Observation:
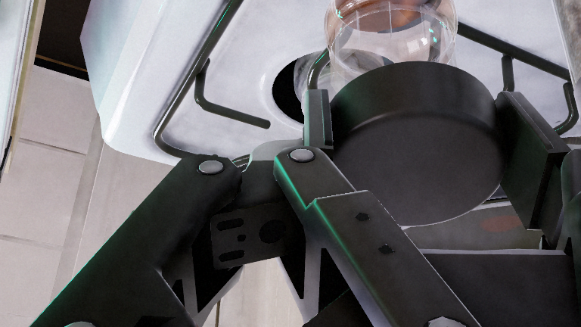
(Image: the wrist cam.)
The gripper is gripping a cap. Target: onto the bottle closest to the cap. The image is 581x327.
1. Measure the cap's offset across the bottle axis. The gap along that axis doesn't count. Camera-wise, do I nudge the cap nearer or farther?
farther
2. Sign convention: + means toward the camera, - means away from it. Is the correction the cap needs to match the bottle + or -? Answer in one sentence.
The correction is -.
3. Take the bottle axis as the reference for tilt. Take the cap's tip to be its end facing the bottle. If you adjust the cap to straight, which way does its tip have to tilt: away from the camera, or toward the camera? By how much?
Toward the camera, 11 degrees
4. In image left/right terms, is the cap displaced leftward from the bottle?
No
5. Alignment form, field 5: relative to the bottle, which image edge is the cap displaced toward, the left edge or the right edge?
Right edge
